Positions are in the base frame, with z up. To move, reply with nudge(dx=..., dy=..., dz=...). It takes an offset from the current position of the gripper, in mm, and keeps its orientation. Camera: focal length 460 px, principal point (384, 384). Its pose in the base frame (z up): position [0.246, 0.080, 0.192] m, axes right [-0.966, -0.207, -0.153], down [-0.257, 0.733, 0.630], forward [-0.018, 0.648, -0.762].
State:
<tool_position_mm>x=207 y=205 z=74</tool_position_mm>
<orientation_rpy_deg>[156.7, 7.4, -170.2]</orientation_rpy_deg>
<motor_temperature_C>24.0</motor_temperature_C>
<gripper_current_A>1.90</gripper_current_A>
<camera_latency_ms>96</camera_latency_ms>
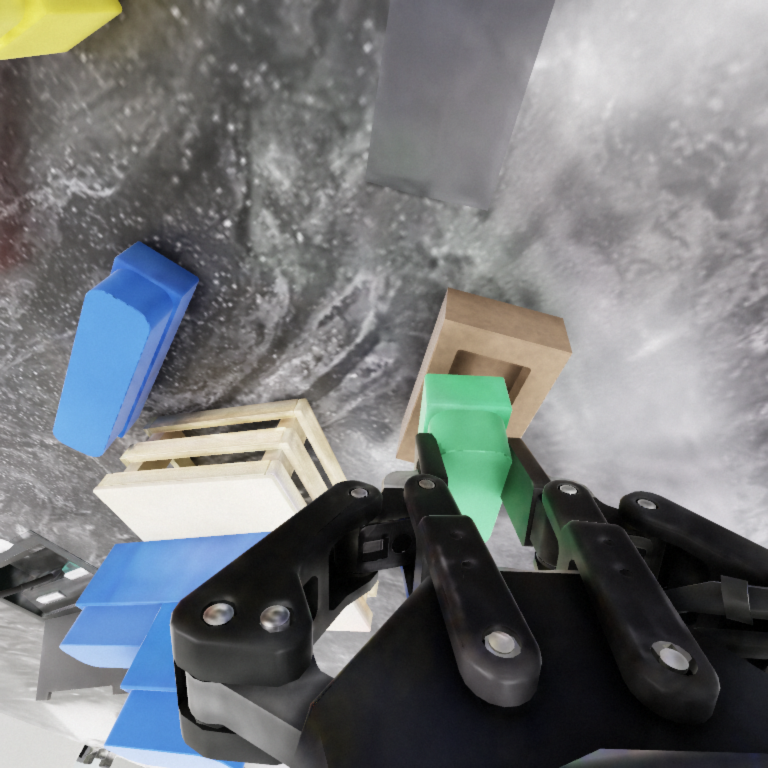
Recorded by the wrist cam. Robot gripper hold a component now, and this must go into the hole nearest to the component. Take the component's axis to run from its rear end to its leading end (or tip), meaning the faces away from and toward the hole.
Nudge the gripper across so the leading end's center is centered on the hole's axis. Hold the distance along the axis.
nudge(dx=-7, dy=1, dz=0)

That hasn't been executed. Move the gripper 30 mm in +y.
nudge(dx=0, dy=30, dz=0)
